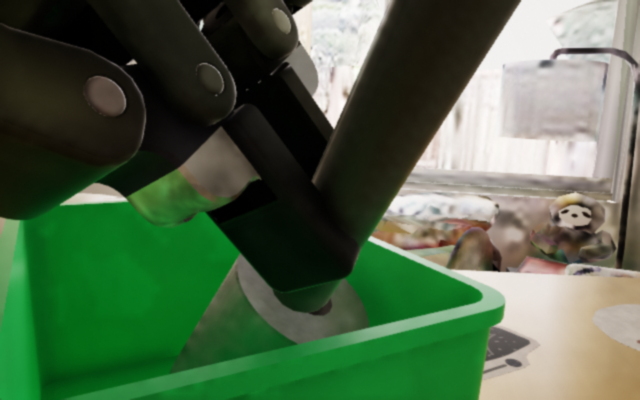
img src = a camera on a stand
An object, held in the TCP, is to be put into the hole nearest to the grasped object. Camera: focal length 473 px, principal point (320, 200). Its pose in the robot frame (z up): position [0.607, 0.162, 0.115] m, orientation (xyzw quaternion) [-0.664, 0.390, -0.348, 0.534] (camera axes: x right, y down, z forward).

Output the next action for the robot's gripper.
Swing the object's tail end 4° to the right and 22° further from the camera, pivoting on its leading end. Move the object 0.0021 m to the right and 0.0101 m further from the camera. Then guide it straight in.
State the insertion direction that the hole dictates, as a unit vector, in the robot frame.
[0.00, 0.52, -0.85]
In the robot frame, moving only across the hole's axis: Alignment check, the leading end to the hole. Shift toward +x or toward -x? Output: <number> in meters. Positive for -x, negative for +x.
-0.0103
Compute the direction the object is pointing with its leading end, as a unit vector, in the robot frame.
[0.38, 0.50, -0.78]
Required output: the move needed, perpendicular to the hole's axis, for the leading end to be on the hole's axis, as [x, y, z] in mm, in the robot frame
[10.3, 0.1, 0.0]
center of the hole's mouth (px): (306, 292)
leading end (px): (299, 287)
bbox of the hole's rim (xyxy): [279, 270, 332, 315]
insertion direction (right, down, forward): [-0.51, 0.77, 0.39]
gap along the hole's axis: 0.0067 m
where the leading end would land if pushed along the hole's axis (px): (287, 305)
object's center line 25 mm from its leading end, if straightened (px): (352, 211)
